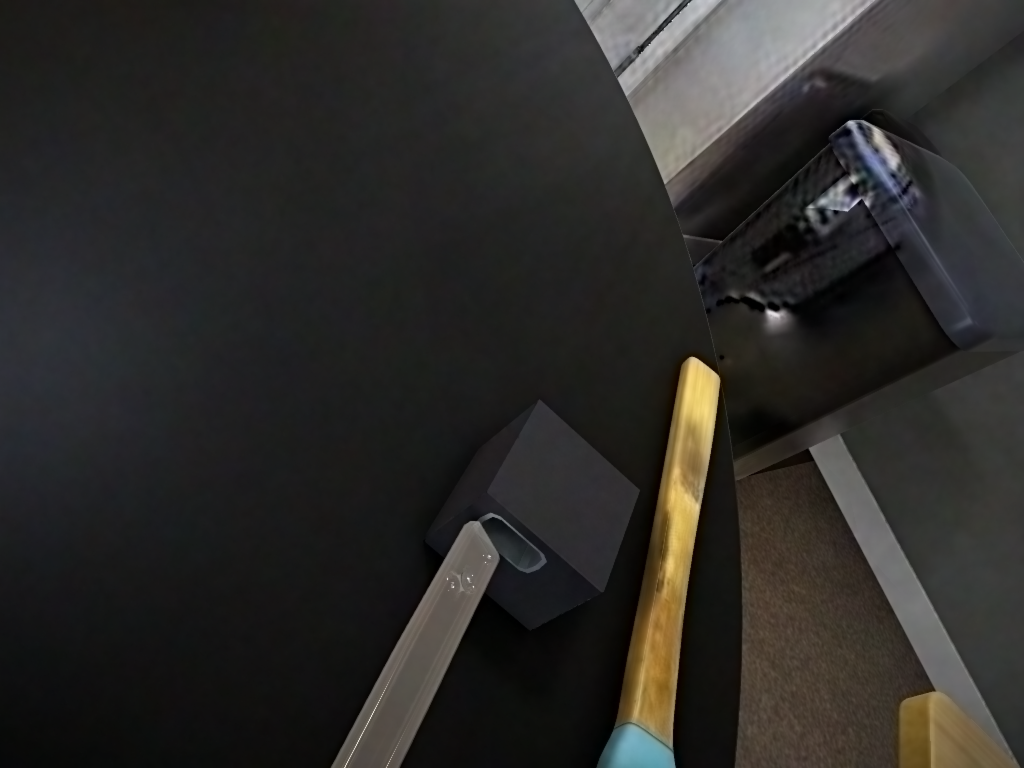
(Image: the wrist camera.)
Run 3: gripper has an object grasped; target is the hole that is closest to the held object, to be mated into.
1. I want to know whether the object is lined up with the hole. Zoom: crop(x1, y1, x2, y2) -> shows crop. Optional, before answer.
crop(320, 478, 610, 768)
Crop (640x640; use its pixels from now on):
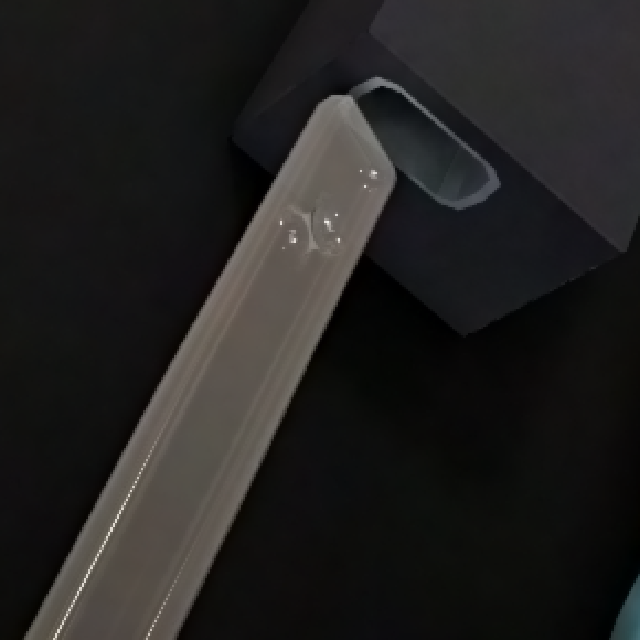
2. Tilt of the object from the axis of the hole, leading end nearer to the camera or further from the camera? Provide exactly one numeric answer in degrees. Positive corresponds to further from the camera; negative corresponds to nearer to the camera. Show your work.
Leading end at [361, 134]
50 mm back along its center line: [218, 402]
If it were straight, that would be at [202, 430]
The difference has a component of 28.6 px nearer to the camera
At about 4.58 px/mm, that's 28.6 / 4.58 = 6.2 mm
Its rear end leans asin(6.2 / 50) = 7° that way, so its leading end points further from the camera
Answer: +7
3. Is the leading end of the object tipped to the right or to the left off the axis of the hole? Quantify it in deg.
0°
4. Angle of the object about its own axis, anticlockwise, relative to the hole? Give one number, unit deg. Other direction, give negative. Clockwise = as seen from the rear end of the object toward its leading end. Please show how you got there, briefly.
Across its leading end, its midline runs from [335, 89] to [387, 178]
Matched to the hole, that would run from [320, 96] to [403, 171]
So it's rolled about 21° clockwise
Answer: -21
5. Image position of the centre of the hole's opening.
[418, 144]
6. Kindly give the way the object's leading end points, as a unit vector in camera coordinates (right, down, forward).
[0.30, -0.46, 0.83]
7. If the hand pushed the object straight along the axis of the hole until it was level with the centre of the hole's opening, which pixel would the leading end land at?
[370, 118]
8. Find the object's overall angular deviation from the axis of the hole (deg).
7
